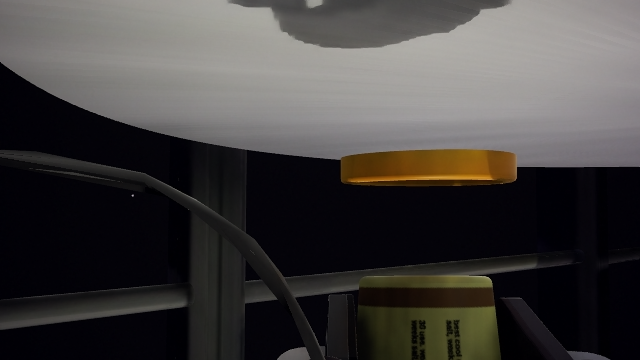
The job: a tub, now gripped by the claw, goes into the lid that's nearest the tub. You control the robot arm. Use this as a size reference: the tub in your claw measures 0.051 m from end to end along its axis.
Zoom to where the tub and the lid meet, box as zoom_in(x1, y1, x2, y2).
zoom_in(240, 100, 500, 360)
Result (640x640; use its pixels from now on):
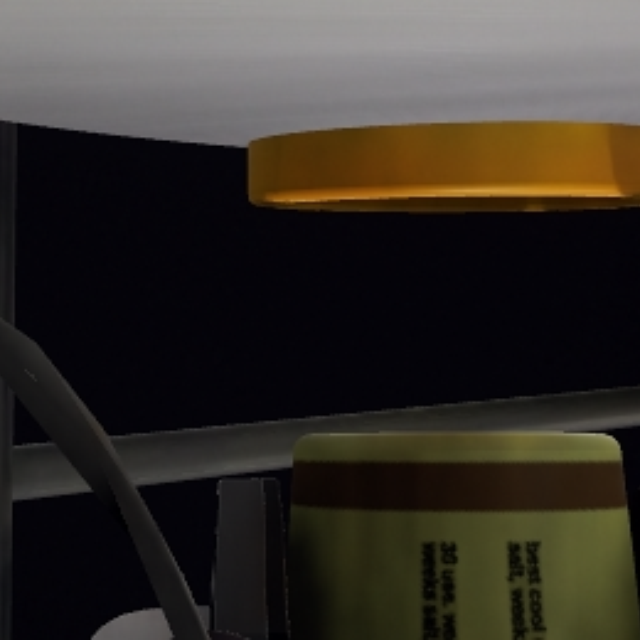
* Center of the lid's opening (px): [458, 203]
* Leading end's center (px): [453, 433]
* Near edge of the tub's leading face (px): [451, 431]
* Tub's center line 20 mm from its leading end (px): [459, 609]
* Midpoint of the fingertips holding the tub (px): [447, 547]
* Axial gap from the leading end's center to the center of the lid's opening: 27.2 mm
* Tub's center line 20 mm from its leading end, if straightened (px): [454, 605]
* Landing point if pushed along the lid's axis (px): [451, 202]
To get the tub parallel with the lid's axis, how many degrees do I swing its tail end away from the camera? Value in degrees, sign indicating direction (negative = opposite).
+7
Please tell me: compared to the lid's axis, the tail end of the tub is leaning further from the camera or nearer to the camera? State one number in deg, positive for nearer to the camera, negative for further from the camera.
+7
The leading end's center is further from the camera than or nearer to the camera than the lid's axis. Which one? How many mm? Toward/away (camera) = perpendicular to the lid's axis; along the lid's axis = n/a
Hard to tell from this view: probably between 23.0 mm nearer and 4.0 mm further. I'd look again from closer, or from another side.
